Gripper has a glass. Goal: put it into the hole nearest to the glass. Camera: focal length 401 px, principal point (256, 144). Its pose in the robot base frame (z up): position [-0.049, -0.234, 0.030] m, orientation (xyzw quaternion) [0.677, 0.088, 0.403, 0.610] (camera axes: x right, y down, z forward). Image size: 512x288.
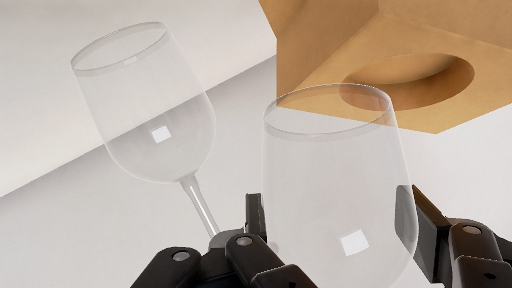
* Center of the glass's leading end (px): (325, 112)
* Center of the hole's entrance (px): (403, 86)
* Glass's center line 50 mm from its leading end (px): (338, 235)
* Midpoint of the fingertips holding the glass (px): (327, 207)
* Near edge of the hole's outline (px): (407, 53)
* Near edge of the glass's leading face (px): (316, 84)
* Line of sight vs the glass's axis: 68°
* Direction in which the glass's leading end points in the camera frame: [-0.04, -0.95, 0.32]
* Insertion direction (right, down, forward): [0.02, -0.95, 0.32]
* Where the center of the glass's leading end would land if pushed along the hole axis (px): (324, 79)
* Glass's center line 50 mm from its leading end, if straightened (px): (330, 235)
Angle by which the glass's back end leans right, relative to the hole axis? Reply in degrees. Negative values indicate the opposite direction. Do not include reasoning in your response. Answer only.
+3
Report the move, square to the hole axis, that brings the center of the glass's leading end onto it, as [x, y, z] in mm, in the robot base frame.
[25.9, 17.2, 18.0]
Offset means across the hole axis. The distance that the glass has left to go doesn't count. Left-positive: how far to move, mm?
-33 mm
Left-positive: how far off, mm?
33 mm
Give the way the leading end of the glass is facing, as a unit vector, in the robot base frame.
[0.54, -0.04, -0.84]
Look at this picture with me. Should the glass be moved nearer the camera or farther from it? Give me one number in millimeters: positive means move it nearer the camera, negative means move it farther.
-15 mm
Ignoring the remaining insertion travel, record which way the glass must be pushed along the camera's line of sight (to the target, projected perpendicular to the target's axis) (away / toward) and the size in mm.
Away, 15 mm
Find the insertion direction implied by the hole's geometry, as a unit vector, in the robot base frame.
[0.57, 0.00, -0.82]
